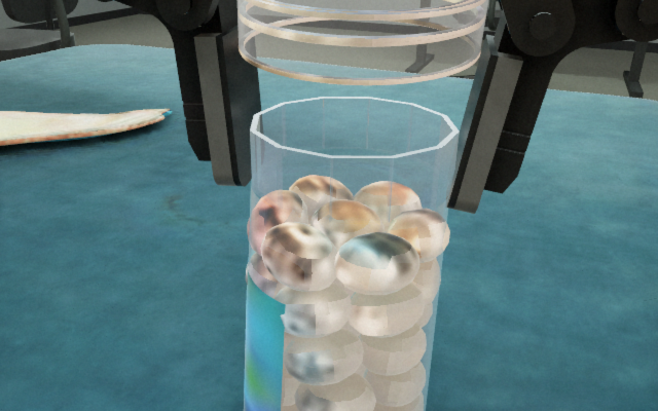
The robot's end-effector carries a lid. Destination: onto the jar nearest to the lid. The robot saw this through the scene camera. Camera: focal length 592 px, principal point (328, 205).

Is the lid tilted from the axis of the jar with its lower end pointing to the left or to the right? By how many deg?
0°

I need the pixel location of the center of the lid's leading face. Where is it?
(358, 46)

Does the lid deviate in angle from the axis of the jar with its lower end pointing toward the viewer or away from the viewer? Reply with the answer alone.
away

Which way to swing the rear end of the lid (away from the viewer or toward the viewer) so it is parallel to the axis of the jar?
away

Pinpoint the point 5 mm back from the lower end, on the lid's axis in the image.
(359, 24)

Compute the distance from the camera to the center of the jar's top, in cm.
14.1 cm

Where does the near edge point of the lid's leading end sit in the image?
(357, 86)

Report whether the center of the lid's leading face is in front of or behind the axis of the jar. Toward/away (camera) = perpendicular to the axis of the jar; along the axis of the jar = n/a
behind

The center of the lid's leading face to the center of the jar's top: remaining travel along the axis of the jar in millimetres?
16.7 mm

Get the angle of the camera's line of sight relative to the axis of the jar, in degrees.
73

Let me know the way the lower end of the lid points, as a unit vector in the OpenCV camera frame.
[-0.01, 0.86, 0.51]

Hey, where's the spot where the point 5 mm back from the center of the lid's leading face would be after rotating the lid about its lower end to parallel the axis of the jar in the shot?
(359, 24)

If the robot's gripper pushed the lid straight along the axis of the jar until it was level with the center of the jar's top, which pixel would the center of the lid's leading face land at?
(355, 116)
